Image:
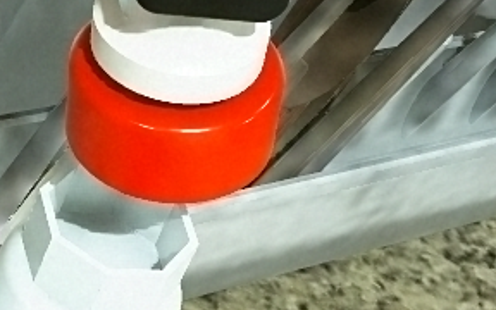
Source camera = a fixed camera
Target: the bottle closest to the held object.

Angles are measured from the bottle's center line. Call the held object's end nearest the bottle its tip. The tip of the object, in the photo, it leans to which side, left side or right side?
right
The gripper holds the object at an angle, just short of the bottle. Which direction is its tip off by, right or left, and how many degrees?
Right, 13 degrees
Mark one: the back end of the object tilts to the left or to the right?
left
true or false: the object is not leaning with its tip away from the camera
false
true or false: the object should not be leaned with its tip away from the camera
true
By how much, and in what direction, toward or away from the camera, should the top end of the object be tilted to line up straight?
6° away from the camera
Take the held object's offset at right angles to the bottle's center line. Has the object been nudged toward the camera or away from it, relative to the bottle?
Away from it
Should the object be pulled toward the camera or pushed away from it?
pulled
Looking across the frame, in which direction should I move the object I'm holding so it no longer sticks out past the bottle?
To the left.
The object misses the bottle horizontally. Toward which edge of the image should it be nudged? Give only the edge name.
left
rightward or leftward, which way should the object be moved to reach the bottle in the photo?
leftward
